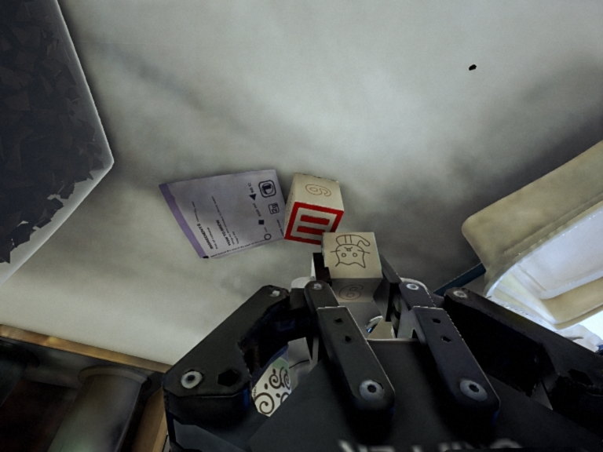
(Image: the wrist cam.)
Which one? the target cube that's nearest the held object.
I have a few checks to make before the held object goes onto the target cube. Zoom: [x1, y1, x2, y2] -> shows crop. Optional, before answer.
[240, 140, 460, 360]
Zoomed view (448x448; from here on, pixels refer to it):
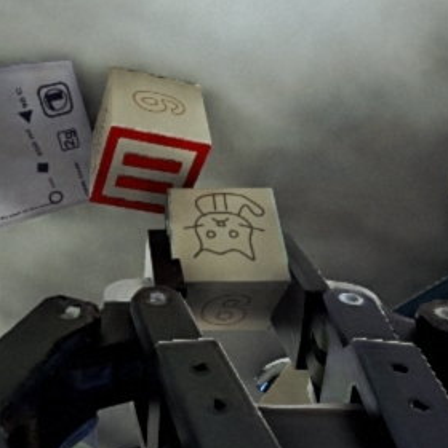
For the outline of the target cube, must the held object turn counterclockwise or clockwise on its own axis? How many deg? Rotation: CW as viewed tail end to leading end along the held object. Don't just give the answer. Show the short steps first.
Across its leading end, its midline runs from [163, 217] to [262, 216]
Matched to the target cube, that would run from [166, 210] to [258, 223]
So it's rolled about 15° counterclockwise
So: Clockwise, 15°
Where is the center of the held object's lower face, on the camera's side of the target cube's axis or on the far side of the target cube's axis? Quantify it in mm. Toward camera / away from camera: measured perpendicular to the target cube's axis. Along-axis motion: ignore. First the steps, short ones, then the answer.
Leading end at [213, 217], target cube at [148, 175]
Gap along the axis ≈ 2.6 mm
Pushed straight on, it lands at [212, 211]
Its miss has a component of 43.6 px away from the camera
Scale that way ≈ 2.43 px/mm
Offset = 43.6 / 2.43 = 17.9 mm
So: Far side, 17.9 mm
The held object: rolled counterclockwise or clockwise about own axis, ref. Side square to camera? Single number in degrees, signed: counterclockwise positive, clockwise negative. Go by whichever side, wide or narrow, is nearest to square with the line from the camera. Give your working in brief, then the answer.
Across its leading end, its midline runs from [163, 217] to [262, 216]
Square to the camera, that would run from [164, 222] to [263, 211]
So it's rolled about 11° clockwise
So: -11
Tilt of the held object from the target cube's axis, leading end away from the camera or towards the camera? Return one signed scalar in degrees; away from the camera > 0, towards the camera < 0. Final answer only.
-9
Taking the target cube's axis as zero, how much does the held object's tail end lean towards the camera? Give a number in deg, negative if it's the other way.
-9
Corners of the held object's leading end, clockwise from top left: [166, 187], [272, 186], [254, 243], [161, 244]
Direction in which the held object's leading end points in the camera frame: [-0.01, -0.77, 0.63]
